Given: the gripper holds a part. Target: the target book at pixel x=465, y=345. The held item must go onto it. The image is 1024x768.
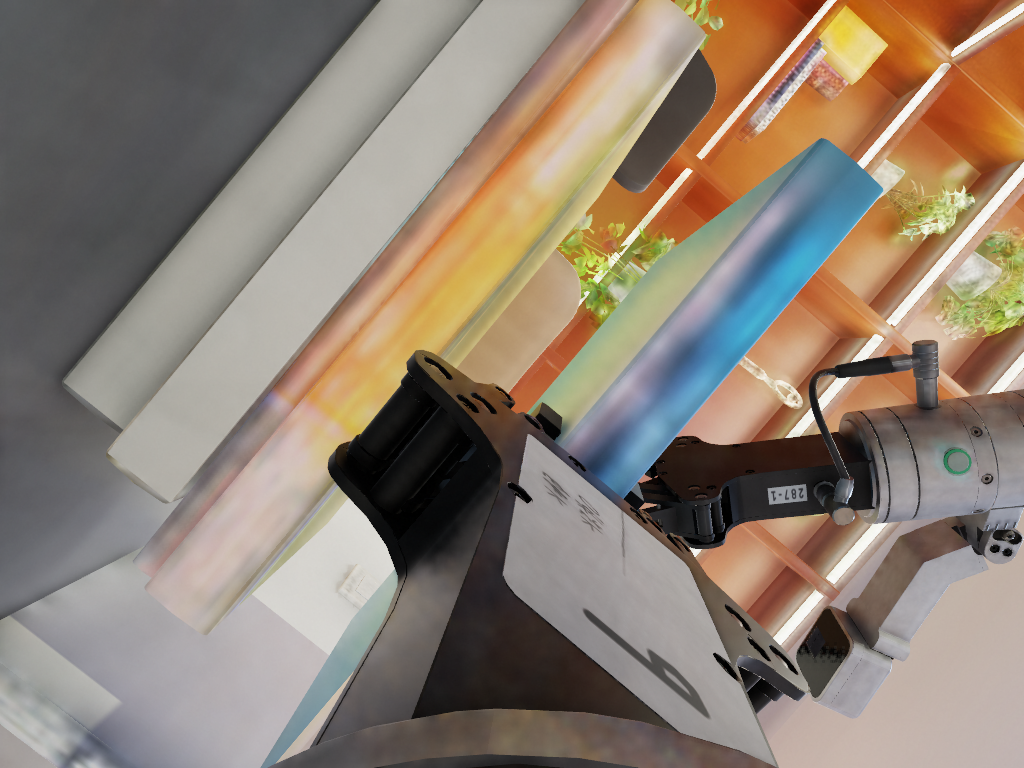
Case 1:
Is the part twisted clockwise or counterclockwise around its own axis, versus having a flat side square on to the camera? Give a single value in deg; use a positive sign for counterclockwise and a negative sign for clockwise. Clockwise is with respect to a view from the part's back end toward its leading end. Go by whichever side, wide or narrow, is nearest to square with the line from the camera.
5

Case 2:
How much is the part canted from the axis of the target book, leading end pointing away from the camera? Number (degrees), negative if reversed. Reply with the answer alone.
1

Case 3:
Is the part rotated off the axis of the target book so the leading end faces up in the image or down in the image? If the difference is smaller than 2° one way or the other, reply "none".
none

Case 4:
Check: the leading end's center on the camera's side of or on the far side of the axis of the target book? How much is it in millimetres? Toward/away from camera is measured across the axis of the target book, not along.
Unclear from this view: somewhere between 22.0 mm to the camera's side and 2.0 mm to the far side. I'd look again from closer, or from another side.

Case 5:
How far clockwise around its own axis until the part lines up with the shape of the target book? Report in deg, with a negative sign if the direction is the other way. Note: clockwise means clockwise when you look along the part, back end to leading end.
3

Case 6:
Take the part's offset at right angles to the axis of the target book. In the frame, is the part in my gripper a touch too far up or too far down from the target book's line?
down
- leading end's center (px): (505, 461)
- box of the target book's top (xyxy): [204, 32, 709, 638]
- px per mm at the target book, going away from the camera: 0.2
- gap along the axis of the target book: 38.4 mm
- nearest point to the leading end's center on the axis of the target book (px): (542, 409)
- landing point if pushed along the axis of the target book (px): (422, 394)
